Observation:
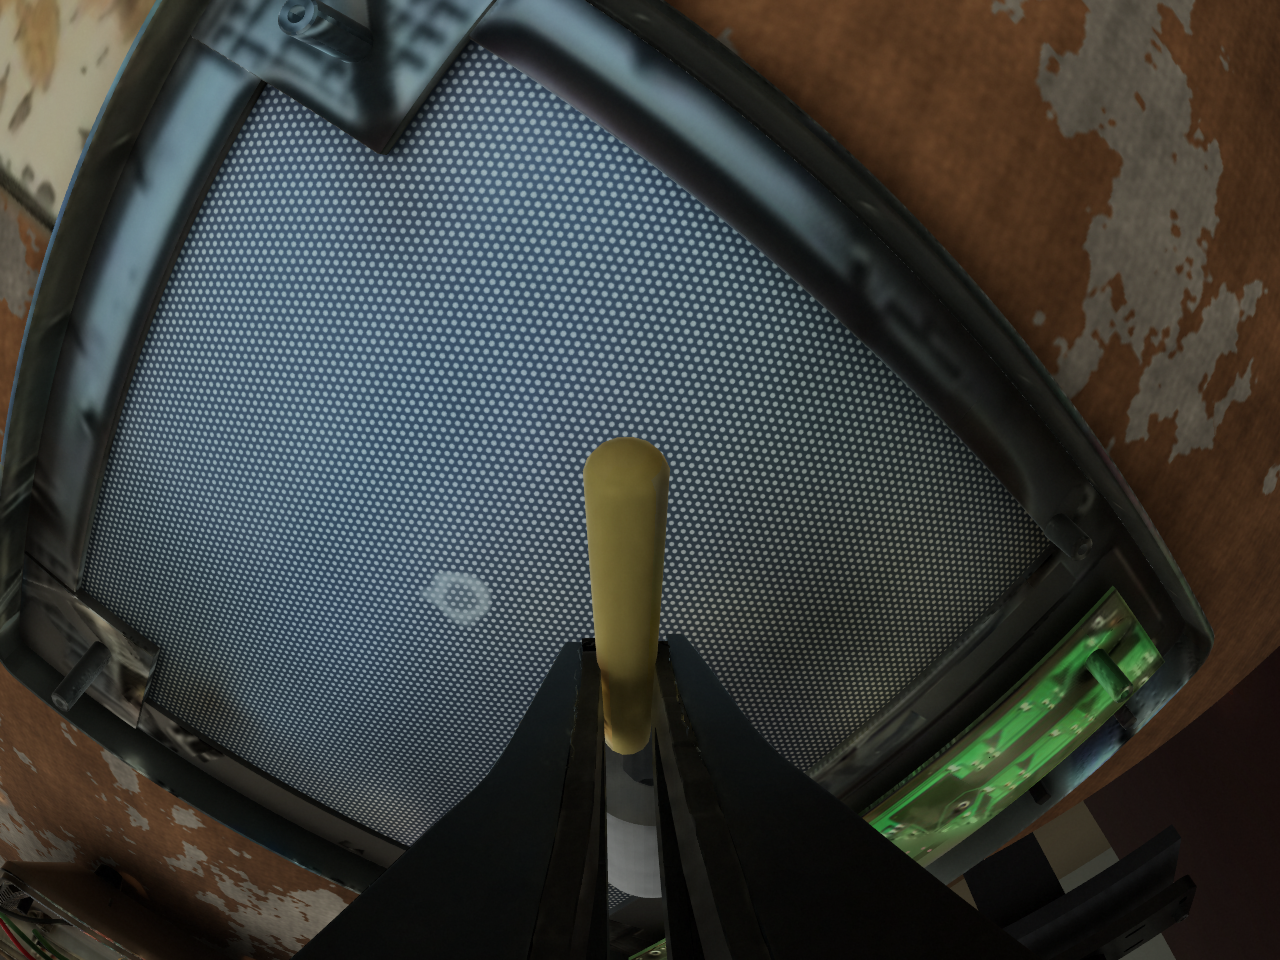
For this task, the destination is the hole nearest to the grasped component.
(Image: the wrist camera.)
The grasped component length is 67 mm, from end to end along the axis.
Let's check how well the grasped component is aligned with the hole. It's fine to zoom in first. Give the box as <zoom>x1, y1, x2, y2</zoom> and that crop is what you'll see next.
<zoom>520, 640, 740, 860</zoom>
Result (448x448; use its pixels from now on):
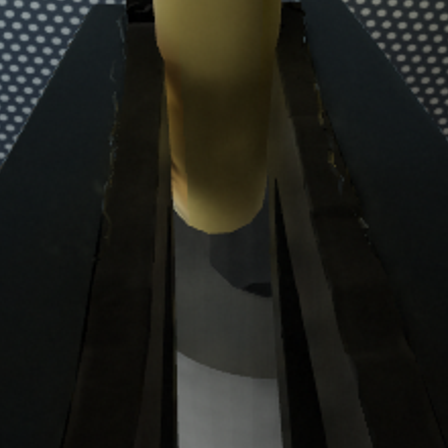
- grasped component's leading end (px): x=217, y=198
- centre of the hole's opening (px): x=274, y=231
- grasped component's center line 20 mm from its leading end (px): x=217, y=98
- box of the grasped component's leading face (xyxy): [174, 160, 260, 237]
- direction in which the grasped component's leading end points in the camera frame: [-0.01, 0.69, 0.72]
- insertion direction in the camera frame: [0.00, 0.78, 0.62]
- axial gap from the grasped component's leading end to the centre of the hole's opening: 5.9 mm
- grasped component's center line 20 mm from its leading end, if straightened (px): x=212, y=66
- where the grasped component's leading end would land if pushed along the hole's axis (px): x=219, y=230

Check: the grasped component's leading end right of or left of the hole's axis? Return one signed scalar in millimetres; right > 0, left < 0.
-4.8

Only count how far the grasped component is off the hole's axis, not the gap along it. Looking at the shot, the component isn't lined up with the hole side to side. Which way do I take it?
Right

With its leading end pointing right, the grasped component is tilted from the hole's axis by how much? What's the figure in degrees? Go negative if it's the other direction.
-1.0

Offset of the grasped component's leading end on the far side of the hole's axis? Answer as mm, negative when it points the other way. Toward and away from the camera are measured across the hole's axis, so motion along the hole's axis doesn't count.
0.1

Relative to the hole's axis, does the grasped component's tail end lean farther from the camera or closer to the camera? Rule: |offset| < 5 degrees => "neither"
closer
